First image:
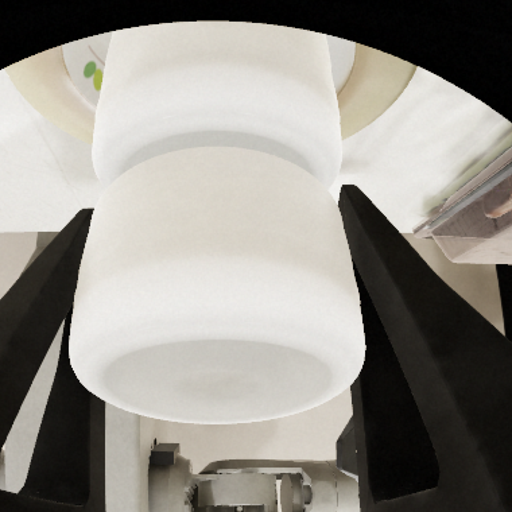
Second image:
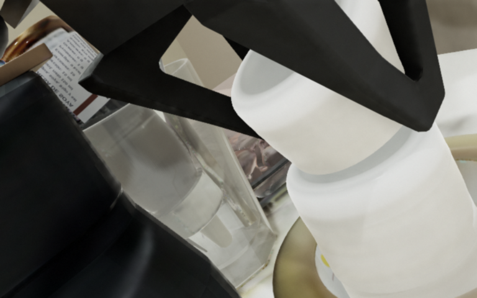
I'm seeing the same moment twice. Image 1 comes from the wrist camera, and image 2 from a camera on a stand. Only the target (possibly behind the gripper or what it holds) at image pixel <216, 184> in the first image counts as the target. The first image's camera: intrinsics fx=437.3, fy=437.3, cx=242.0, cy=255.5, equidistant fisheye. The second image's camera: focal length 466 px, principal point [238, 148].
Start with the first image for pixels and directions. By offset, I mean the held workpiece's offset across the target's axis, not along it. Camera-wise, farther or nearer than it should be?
Farther
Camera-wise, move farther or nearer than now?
Nearer
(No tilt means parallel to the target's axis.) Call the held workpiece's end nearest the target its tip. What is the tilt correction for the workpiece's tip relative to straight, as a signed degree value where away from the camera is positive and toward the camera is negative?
-20°
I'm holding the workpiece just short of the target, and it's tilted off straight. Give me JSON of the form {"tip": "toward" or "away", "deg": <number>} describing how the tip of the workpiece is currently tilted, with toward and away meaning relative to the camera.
{"tip": "away", "deg": 20}
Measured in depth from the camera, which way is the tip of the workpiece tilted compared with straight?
Away from the camera
